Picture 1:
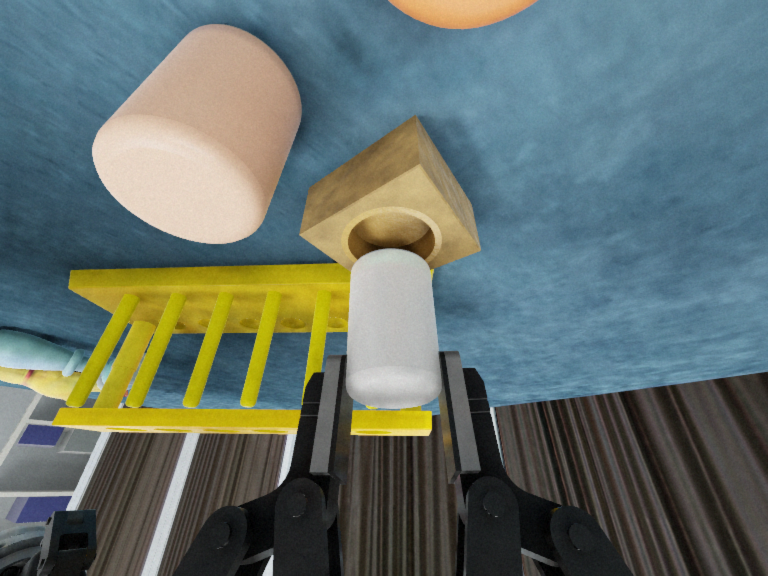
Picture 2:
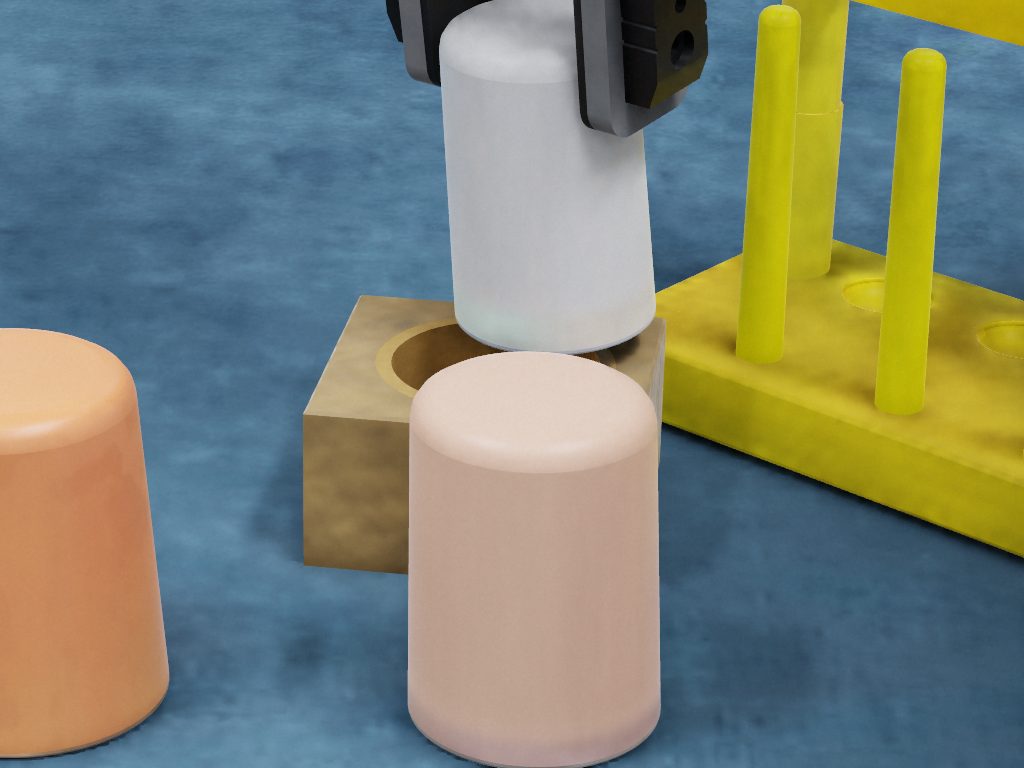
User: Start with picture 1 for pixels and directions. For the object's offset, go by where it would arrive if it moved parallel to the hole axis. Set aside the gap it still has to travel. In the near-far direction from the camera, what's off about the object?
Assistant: It's too far from the camera.
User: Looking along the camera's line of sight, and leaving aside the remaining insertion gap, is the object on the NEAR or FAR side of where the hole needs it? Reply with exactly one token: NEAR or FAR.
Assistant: FAR
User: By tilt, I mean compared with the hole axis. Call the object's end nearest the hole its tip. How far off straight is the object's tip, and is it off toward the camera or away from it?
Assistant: 4°, away from the camera
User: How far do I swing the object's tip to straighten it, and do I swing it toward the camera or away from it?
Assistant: 4°, toward the camera
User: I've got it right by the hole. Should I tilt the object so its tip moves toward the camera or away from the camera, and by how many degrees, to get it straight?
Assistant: Tip toward the camera, 4°
